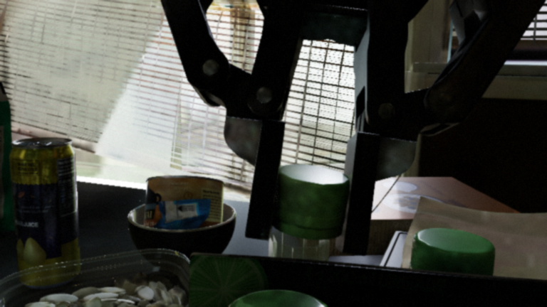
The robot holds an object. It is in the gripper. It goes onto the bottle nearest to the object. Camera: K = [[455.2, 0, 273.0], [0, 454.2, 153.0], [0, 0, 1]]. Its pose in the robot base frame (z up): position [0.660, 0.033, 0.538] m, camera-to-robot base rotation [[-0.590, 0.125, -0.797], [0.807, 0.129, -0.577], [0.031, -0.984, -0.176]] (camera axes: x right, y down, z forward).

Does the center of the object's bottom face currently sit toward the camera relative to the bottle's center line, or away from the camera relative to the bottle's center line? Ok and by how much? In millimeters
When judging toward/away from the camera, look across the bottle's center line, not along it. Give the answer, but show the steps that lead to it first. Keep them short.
Bottom at (306, 224), bottle at (298, 237)
Gap along the axis ≈ 5.6 mm
Pushed straight on, it lands at (305, 240)
Its miss has a component of 2.4 px toward the camera
Scale that way ≈ 1.06 px/mm
Offset = 2.4 / 1.06 = 2.3 mm
So: toward, 2.3 mm

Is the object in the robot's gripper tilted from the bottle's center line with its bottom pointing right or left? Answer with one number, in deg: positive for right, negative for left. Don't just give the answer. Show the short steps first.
Bottom at (306, 224)
10 mm back along its center line: (310, 196)
If it were straight, that would be at (307, 195)
The difference has a component of 2.8 px right
At about 3.05 px/mm, that's 2.8 / 3.05 = 0.9 mm
Its top leans asin(0.9 / 10) = 5° that way, so its bottom points left
So: -5

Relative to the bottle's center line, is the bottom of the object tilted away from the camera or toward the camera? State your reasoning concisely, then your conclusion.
If it were straight, the object would be seen about 71° from end-on
It's seen about 69° from end-on
Its top leans 71 - 69 = 2° toward the camera, so its bottom points away from the camera
So: away

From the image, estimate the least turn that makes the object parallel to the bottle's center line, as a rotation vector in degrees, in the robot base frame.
[6, 1, 0]

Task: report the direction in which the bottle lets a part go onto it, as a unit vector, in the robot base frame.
[0.00, 0.00, -1.00]

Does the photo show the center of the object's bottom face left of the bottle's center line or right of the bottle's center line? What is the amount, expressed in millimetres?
right, 2.2 mm
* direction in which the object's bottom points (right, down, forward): [-0.12, 0.97, 0.22]
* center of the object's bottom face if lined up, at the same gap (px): (299, 221)
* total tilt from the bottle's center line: 6°
